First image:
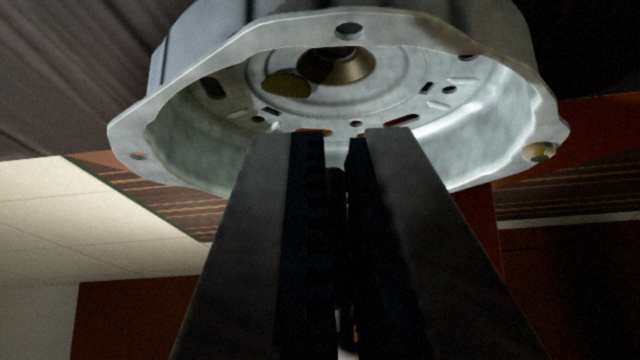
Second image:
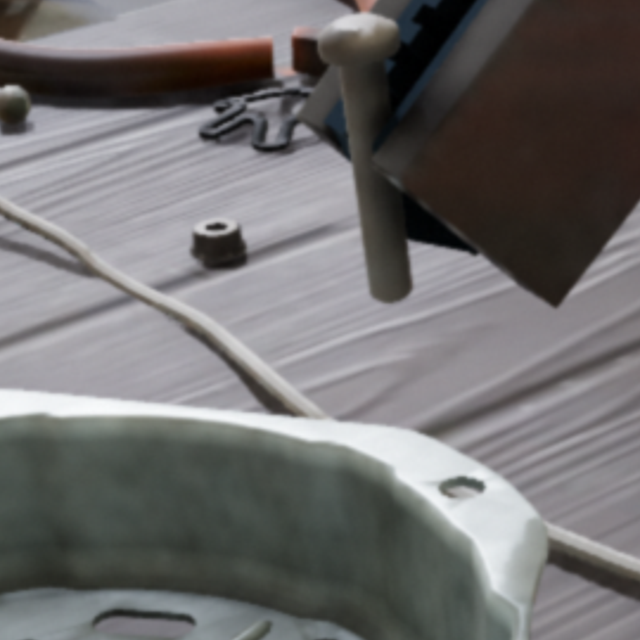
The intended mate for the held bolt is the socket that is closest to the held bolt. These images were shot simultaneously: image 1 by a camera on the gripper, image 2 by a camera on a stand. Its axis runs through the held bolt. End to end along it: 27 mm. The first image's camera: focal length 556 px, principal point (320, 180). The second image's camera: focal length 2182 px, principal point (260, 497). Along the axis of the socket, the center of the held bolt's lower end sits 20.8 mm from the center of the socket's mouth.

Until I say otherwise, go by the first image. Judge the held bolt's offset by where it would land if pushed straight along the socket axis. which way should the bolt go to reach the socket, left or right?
right
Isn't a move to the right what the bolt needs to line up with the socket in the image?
Yes
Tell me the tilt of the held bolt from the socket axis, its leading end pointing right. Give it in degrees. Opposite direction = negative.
-1
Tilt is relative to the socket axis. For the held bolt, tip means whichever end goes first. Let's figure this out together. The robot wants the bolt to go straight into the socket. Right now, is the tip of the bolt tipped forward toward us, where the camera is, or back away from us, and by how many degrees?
Forward toward us, 5 degrees.
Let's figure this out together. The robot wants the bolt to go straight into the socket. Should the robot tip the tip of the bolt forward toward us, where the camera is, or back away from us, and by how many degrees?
Back away from us, 5 degrees.
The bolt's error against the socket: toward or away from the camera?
Away
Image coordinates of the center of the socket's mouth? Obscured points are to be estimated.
(349, 31)
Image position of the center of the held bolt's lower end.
(331, 169)
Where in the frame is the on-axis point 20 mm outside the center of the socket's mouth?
(355, 150)
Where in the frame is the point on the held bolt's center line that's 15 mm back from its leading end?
(336, 271)
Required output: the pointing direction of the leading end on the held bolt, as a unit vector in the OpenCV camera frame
[-0.04, -0.96, 0.27]
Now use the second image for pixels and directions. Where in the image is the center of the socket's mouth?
(462, 487)
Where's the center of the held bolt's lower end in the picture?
(392, 296)
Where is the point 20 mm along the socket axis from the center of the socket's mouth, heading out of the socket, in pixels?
(456, 303)
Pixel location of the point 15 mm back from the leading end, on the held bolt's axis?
(373, 151)
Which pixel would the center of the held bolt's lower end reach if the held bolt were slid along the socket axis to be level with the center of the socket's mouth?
(400, 487)
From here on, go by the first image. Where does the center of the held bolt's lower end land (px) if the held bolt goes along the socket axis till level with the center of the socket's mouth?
(327, 51)
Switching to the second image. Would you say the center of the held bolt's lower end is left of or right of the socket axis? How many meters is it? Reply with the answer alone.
0.006 m left
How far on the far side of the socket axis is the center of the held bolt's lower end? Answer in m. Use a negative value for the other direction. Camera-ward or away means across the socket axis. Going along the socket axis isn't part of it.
0.001
